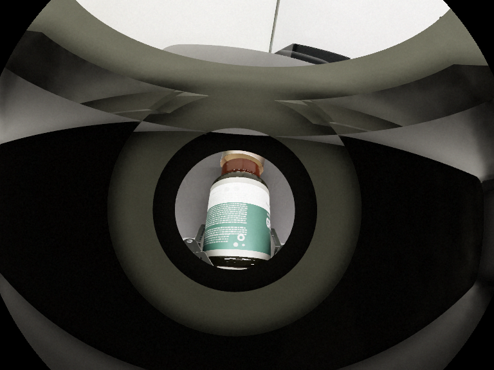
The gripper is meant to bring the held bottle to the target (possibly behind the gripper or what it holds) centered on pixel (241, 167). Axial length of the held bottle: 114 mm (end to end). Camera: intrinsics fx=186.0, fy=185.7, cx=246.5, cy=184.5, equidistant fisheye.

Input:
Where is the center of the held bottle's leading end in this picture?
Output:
(240, 171)
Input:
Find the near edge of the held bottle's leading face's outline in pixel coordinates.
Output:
(243, 158)
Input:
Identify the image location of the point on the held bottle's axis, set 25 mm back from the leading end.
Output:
(239, 188)
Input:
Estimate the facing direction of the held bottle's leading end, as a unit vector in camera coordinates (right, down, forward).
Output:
[0.03, -0.83, 0.56]
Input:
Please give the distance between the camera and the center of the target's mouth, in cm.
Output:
22.3 cm
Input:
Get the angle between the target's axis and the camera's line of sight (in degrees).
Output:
54.9°
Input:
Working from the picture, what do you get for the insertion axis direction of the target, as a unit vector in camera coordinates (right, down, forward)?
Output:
[0.15, -0.85, 0.50]
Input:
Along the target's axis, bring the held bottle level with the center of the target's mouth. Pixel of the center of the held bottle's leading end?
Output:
(241, 167)
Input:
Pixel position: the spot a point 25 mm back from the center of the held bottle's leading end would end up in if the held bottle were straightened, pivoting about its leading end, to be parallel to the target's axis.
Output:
(237, 189)
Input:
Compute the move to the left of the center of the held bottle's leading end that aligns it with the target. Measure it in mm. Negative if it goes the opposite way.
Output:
0
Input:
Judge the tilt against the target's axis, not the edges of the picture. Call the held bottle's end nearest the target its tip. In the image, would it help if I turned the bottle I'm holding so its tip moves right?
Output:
Yes
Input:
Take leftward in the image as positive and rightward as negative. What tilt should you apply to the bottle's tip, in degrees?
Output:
-6.5°
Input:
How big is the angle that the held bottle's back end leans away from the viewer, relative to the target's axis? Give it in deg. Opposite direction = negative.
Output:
-4.6
